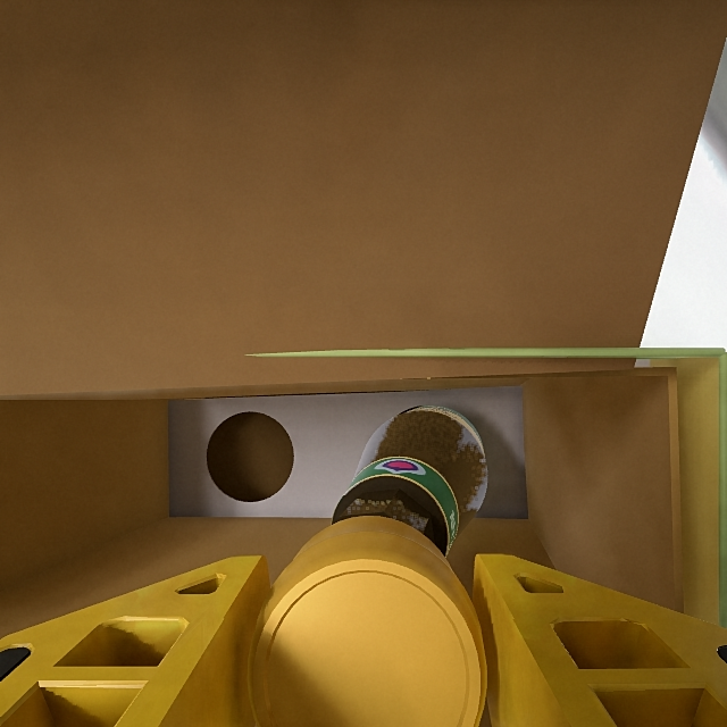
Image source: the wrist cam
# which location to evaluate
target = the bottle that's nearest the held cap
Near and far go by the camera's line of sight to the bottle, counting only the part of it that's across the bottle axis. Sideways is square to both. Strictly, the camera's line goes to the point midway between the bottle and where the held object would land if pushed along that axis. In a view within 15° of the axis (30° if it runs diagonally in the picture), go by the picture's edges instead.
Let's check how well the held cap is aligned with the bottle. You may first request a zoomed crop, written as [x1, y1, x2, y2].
[200, 397, 530, 727]
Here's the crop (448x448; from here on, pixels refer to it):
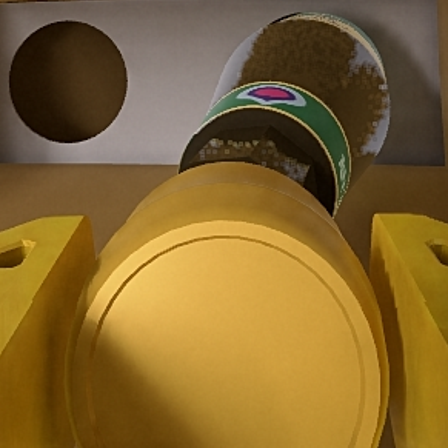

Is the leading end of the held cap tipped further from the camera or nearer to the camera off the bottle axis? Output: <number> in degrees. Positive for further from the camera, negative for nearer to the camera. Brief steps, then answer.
Leading end at (230, 285)
30 mm back along its center line: (226, 366)
If it were straight, that would be at (177, 400)
The difference has a component of 51.9 px nearer to the camera
At about 9.62 px/mm, that's 51.9 / 9.62 = 5.4 mm
Its rear end leans asin(5.4 / 30) = 10° that way, so its leading end points further from the camera
Final answer: 10

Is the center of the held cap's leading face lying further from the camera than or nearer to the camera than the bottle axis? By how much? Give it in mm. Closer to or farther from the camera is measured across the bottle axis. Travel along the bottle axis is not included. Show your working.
Leading end at (230, 285), bottle at (228, 235)
Gap along the axis ≈ 25.3 mm
Pushed straight on, it lands at (257, 228)
Its miss has a component of 20.7 px nearer to the camera
Scale that way ≈ 5.67 px/mm
Offset = 20.7 / 5.67 = 3.7 mm
Final answer: nearer, 3.7 mm

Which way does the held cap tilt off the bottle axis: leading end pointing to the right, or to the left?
left

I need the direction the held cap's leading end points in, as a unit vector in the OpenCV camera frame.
[0.03, 0.16, 0.99]

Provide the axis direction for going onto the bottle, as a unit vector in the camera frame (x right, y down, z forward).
[0.19, 0.04, 0.98]
